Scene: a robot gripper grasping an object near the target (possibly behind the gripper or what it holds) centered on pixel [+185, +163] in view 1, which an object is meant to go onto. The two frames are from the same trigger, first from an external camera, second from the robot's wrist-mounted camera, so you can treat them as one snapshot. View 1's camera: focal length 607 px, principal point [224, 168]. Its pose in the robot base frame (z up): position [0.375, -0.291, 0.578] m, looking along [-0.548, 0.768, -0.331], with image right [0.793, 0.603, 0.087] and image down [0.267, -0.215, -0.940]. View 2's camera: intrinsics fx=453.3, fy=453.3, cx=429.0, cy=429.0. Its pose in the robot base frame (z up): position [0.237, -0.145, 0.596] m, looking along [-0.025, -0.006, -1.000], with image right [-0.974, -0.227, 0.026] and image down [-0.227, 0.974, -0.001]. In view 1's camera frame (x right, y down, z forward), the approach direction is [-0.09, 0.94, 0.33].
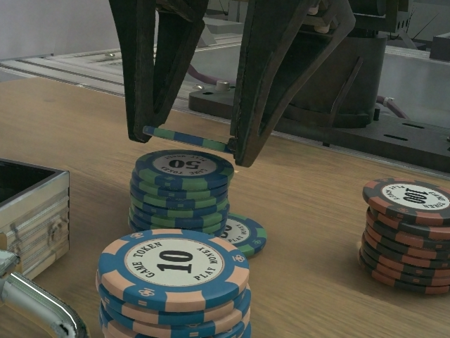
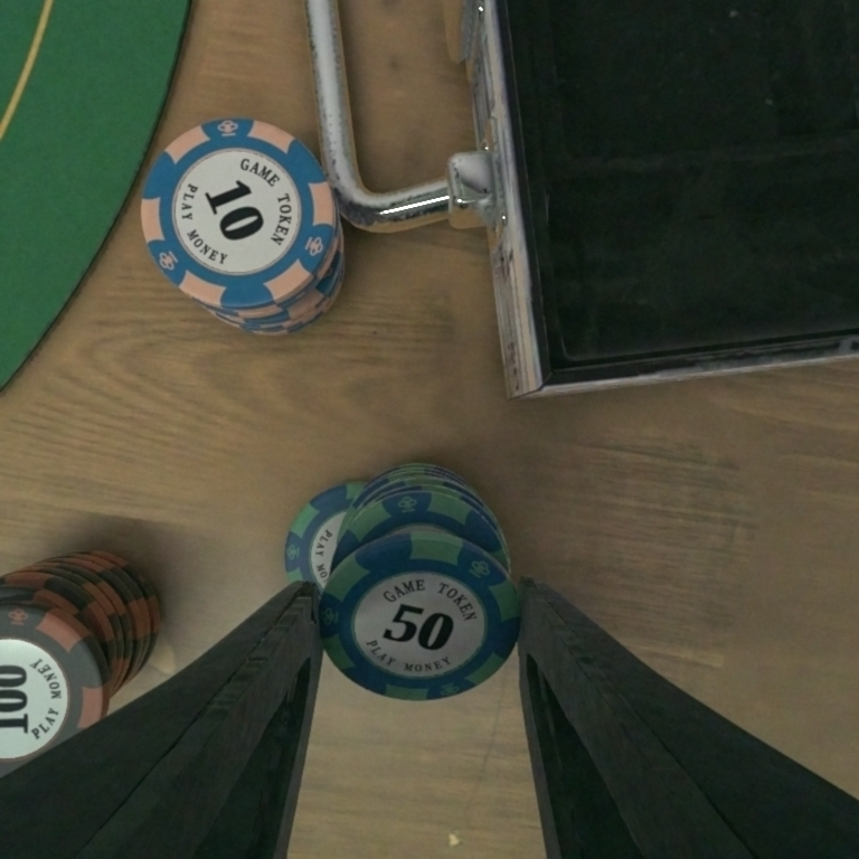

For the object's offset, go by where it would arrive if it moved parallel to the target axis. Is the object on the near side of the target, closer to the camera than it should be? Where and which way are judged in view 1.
No
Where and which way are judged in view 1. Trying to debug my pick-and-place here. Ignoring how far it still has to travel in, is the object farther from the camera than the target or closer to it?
Farther
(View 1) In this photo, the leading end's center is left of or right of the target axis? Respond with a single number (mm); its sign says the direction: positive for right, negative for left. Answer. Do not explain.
+1.7
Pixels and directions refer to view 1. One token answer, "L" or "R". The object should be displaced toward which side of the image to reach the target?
L
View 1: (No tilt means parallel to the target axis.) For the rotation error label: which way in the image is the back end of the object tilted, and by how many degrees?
Right, 9°
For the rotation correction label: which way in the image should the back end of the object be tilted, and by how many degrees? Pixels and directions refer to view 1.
Left, 9°
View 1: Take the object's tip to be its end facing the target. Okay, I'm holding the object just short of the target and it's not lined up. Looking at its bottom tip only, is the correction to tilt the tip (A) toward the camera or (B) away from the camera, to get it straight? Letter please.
B
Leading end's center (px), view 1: [190, 144]
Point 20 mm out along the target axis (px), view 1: [188, 115]
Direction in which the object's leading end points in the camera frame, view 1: [-0.23, 0.97, 0.01]
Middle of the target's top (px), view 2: [419, 584]
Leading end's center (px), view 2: [419, 615]
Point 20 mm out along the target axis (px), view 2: [420, 624]
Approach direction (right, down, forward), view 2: [-0.03, 0.00, 1.00]
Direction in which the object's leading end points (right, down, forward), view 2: [-0.02, -0.34, 0.94]
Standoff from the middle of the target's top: 7.2 mm
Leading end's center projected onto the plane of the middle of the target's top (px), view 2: [419, 601]
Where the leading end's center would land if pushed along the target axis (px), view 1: [189, 161]
